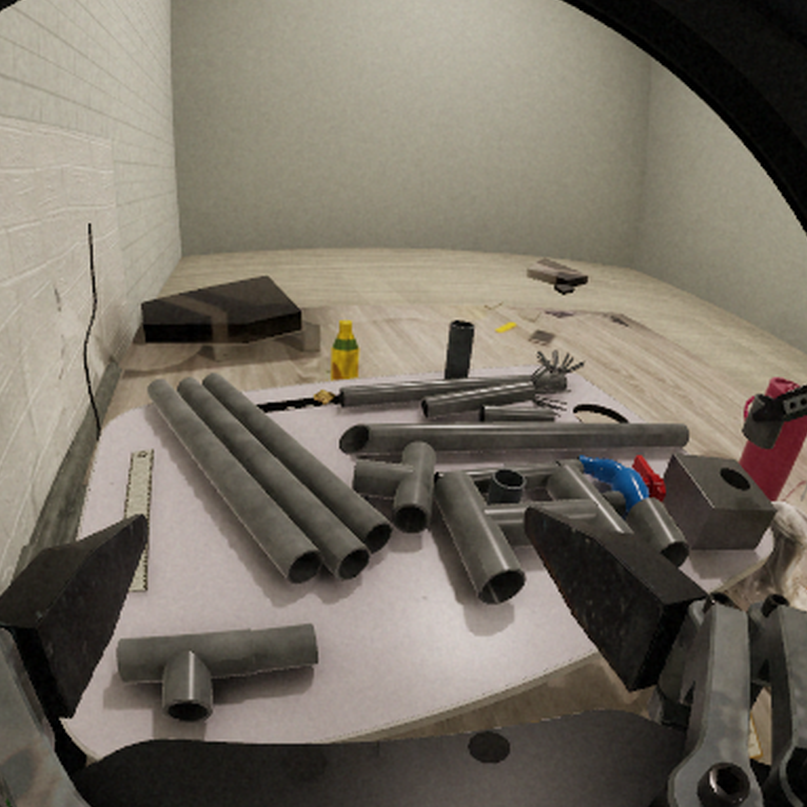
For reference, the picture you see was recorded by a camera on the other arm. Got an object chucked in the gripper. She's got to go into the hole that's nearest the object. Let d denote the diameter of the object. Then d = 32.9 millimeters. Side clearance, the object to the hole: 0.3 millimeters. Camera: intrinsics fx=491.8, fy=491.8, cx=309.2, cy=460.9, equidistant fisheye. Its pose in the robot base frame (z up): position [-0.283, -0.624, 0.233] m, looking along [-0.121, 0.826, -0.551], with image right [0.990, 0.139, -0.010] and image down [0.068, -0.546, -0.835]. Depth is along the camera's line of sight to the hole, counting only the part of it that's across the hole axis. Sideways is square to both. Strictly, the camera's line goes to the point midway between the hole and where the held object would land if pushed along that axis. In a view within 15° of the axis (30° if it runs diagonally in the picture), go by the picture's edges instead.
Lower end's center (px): [757, 438]
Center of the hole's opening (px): [735, 479]
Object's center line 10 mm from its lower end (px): [762, 428]
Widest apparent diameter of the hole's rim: 35 px
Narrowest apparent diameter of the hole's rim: 15 px
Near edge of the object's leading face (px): [755, 444]
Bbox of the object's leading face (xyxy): [741, 427, 773, 449]
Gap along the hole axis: 45.3 mm
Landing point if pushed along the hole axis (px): [737, 483]
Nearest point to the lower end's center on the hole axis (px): [754, 434]
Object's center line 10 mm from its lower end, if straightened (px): [761, 427]
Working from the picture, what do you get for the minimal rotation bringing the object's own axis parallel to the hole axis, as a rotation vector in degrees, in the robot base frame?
[-1, 0, 0]
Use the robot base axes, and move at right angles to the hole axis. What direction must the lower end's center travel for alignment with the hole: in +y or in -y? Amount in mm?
Hard to tell from this view: somewhere between 5.0 mm +y and 16.0 mm +y. A closer look or another angle would help.
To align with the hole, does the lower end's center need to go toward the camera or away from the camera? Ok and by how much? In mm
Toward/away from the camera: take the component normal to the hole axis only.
Can't tell exactly from this view: probably between 3.0 mm away and 23.0 mm away. A closer look or another angle would help.
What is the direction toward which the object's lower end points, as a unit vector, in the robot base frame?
[0.01, 0.02, -1.00]
